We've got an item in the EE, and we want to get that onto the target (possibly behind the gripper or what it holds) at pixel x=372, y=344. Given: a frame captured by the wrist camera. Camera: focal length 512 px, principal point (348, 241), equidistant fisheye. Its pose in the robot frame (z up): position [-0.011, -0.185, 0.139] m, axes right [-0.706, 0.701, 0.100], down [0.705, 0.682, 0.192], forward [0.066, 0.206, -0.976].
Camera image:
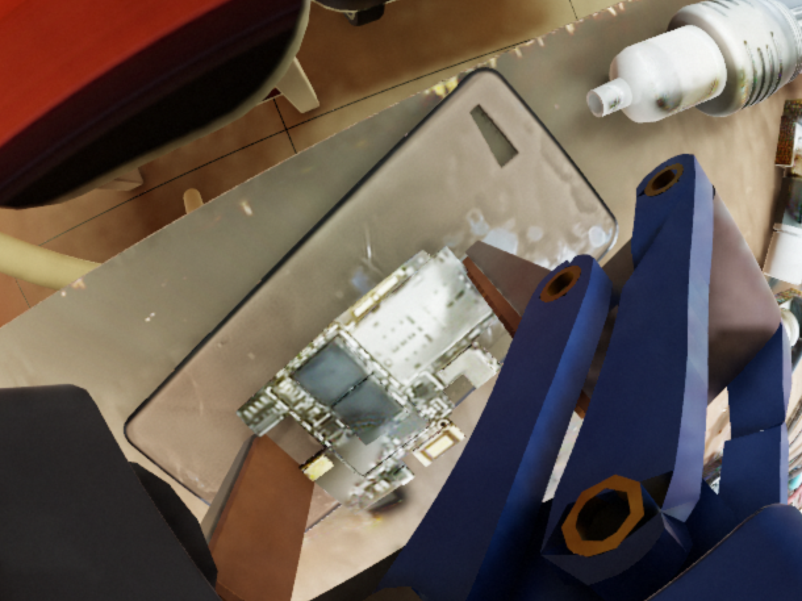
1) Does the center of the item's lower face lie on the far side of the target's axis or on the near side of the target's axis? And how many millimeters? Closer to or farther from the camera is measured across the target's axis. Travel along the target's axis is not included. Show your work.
Leading end at (390, 393), target at (372, 344)
Gap along the axis ≈ 24.1 mm
Pushed straight on, it lands at (376, 355)
Its miss has a component of 11.7 px to the far side
Scale that way ≈ 3.1 px/mm
Offset = 11.7 / 3.1 = 3.8 mm
Answer: 3.8 mm to the far side
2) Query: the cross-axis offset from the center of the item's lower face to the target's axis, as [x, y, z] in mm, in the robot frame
[-1.5, -3.5, 0.0]
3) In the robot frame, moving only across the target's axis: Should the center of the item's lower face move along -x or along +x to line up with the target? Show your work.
Move right ≈ -0.1 mm, along [-0.91, 0.42, 0.00]
Move to the far side ≈ -3.8 mm, along [0.42, 0.91, 0.00]
x: -0.1 × -0.91 + -3.8 × 0.42 = -1.5 mm
Answer: -x
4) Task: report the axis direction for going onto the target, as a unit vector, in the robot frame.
[0.00, 0.00, -1.00]
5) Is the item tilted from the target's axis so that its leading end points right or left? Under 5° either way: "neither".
right
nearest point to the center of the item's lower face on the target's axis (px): (385, 381)
